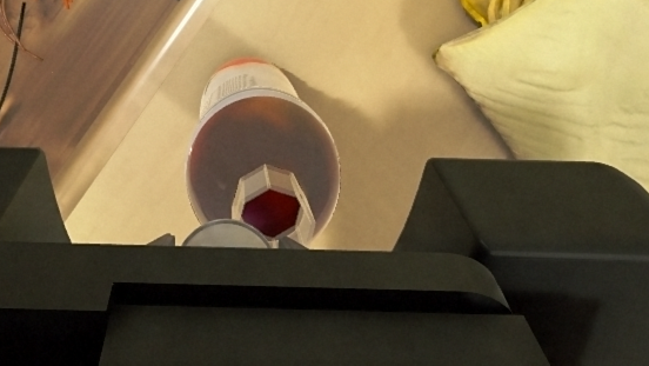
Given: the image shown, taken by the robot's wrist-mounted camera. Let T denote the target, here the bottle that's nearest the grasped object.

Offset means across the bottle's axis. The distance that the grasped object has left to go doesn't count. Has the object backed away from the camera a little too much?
Yes

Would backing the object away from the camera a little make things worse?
Yes

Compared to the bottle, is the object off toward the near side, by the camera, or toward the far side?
Toward the far side, 10 mm.

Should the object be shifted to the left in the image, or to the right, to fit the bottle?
It should be shifted to the right.

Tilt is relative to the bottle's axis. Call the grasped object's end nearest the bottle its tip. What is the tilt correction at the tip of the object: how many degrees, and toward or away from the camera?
7° toward the camera

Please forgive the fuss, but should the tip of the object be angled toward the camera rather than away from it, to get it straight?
Yes
